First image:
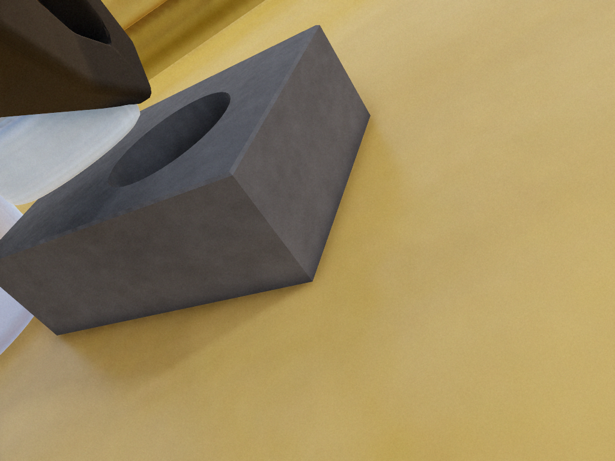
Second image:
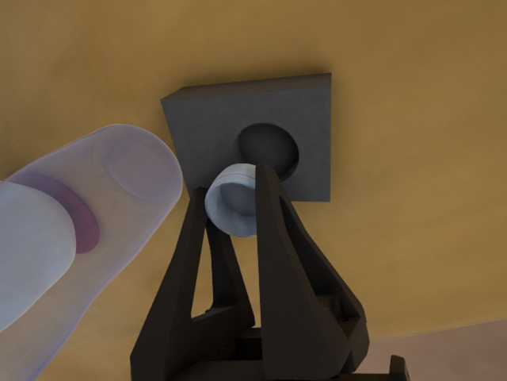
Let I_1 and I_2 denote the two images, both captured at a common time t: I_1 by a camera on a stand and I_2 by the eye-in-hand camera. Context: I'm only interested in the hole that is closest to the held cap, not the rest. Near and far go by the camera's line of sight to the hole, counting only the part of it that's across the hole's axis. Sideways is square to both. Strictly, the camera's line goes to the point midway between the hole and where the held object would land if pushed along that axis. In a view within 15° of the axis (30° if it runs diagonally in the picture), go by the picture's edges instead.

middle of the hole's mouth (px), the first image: [168, 137]
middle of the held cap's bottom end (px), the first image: [80, 159]
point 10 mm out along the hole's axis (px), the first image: [140, 102]
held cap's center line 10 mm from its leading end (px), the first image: [47, 120]
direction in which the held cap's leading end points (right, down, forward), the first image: [0.51, 0.74, 0.44]
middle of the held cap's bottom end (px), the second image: [247, 191]
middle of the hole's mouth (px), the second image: [264, 155]
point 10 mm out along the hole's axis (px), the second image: [260, 164]
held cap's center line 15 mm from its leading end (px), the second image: [238, 206]
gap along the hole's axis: 8.9 mm
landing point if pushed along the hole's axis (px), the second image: [251, 182]
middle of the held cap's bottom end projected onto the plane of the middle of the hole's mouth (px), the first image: [108, 190]
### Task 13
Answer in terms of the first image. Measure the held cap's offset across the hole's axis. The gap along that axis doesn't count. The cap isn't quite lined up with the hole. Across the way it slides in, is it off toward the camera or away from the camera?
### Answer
toward
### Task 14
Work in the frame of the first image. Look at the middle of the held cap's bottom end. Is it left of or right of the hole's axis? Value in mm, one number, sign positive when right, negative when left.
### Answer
-17.8
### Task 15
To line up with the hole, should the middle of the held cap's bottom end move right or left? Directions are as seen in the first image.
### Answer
right
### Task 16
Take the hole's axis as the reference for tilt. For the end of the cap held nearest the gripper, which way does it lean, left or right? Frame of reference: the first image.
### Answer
right
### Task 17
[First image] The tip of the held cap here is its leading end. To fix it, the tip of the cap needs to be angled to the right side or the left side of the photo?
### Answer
It needs to be angled to the right side.
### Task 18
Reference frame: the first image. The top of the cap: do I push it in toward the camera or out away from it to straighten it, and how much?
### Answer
In toward the camera, 3.5 degrees
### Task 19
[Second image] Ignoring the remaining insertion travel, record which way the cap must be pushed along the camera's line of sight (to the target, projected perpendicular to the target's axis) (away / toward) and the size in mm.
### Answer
Toward, 18.2 mm
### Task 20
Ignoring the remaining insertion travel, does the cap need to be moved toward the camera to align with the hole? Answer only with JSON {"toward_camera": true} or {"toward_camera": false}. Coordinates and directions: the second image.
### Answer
{"toward_camera": true}
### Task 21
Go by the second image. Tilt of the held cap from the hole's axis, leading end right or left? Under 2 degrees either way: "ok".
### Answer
right
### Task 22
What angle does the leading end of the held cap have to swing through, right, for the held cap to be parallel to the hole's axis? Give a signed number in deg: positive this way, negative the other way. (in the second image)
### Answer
-3.0
